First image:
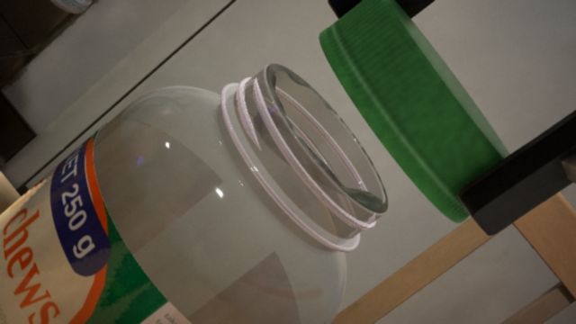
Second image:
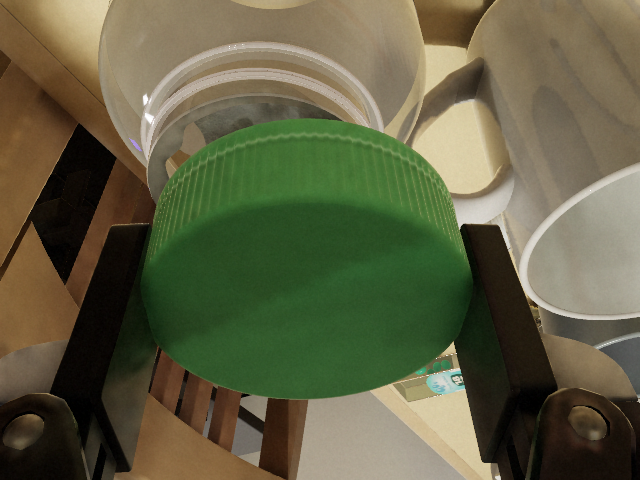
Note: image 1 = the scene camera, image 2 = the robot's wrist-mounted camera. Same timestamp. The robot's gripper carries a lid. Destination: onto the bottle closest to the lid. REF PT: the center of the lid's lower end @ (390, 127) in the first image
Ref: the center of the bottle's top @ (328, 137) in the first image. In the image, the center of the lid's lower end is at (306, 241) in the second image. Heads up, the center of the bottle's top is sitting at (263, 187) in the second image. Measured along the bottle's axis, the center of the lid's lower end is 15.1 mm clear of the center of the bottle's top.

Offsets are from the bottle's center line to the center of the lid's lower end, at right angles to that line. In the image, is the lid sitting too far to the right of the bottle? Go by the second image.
Yes
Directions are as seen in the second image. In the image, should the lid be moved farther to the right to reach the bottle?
No
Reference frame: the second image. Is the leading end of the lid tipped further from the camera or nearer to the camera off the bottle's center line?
further
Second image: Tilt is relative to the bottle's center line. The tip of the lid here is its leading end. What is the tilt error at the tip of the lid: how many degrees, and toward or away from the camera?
5° away from the camera
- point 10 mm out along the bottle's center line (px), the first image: (358, 113)
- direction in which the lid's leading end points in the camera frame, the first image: [-0.78, 0.58, 0.22]
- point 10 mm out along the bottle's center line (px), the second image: (263, 223)
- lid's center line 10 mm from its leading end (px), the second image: (307, 279)
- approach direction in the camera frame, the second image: [-0.04, -0.77, 0.63]
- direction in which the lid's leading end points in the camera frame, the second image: [-0.04, -0.72, 0.69]
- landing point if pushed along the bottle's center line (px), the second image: (303, 186)
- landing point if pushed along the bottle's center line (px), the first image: (344, 163)
